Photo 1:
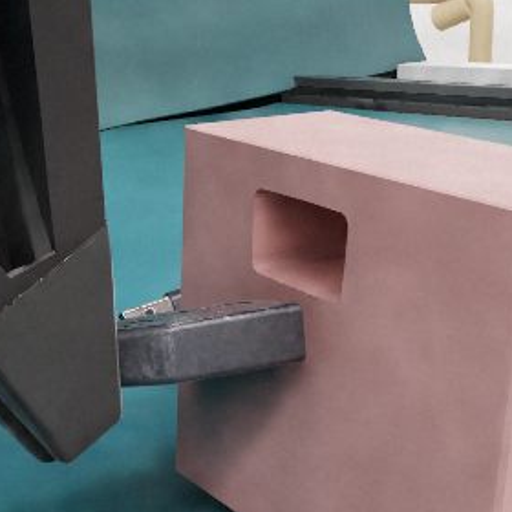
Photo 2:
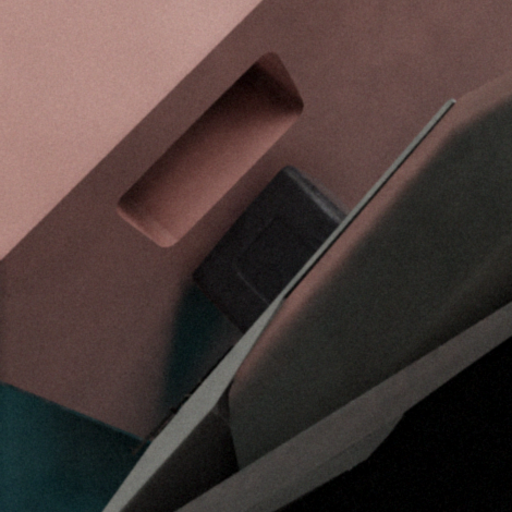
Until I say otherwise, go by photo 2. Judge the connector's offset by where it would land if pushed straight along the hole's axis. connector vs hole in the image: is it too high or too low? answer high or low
low

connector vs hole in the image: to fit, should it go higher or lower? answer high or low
high

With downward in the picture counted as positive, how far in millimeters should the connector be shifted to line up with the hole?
-3 mm

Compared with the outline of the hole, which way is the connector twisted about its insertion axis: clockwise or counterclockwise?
It's twisted counterclockwise.

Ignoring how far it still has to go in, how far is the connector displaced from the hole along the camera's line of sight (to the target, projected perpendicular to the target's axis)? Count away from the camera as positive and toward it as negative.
+14 mm

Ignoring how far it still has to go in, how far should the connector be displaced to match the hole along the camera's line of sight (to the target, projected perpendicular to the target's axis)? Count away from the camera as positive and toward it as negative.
-14 mm

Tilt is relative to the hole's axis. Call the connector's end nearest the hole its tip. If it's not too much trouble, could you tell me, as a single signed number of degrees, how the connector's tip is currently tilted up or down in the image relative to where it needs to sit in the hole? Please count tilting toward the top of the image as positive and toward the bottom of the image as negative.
+3°

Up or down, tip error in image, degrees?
Up 3°

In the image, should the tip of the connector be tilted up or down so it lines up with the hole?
down
